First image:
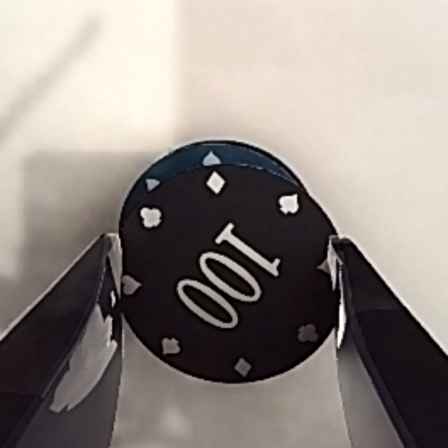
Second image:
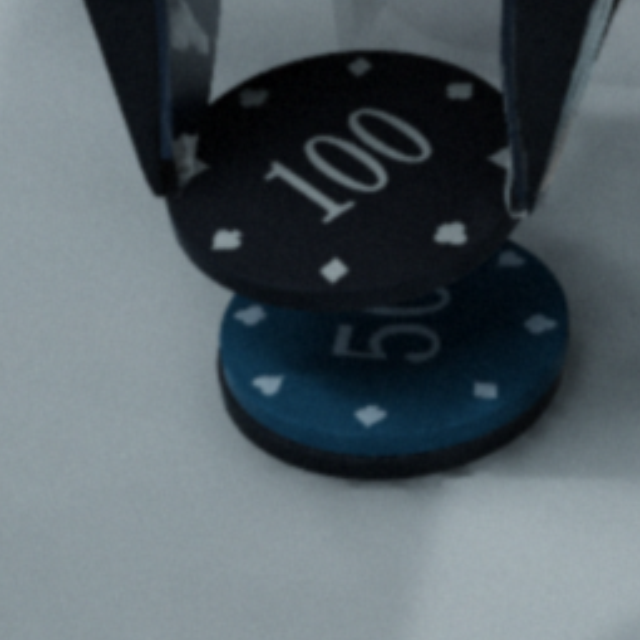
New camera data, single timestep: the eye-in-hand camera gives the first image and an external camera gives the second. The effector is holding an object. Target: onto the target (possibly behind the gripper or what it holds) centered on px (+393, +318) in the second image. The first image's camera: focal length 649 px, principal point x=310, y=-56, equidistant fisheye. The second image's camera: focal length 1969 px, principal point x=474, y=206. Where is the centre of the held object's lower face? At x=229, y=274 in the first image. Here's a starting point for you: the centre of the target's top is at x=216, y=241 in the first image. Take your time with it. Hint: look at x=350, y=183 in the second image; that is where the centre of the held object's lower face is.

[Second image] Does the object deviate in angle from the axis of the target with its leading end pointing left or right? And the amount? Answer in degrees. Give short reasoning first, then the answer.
Leading end at x=350, y=183
10 mm back along its center line: x=339, y=109
If it were straight, that would be at x=342, y=102
The difference has a component of 2.9 px left
At about 9.78 px/mm, that's 2.9 / 9.78 = 0.3 mm
Its tail end leans asin(0.3 / 10) = 2° that way, so its leading end points right
So: right, 2 deg
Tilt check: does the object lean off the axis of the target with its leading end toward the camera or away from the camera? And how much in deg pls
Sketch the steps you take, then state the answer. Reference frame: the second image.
Leading end at x=350, y=183
10 mm back along its center line: x=339, y=109
If it were straight, that would be at x=342, y=102
The difference has a component of 6.5 px toward the camera
At about 5.07 px/mm, that's 6.5 / 5.07 = 1.3 mm
Its tail end leans asin(1.3 / 10) = 7° that way, so its leading end points away from the camera
So: away, 7 deg
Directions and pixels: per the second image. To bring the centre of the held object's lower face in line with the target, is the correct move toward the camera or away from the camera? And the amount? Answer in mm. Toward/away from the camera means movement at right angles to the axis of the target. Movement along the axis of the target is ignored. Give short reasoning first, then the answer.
The second image: leading end at x=350, y=183, target at x=393, y=318
The first image: leading end at x=229, y=274, target at x=216, y=241
Let g be the gap along the axis, d the offset away from the second image's camera, and s the offset to the right in the second image
s ≈ -3.1 mm
In the second image it looks 14.6 mm out along the axis: 0.79 g + 0.61 d + 0.01 s = 14.6
In the first image it looks 5.0 mm out along the axis: 0.3 g + 0.83 d + 0.47 s = 5.0
Solving: g = 17.4 mm, d = 1.5 mm
So: toward, 1.5 mm
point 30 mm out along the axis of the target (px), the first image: x=202, y=297
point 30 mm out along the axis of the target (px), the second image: x=371, y=83
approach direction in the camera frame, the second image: [0.05, 0.82, 0.56]
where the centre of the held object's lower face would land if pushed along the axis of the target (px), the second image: x=364, y=313
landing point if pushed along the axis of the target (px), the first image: x=234, y=244
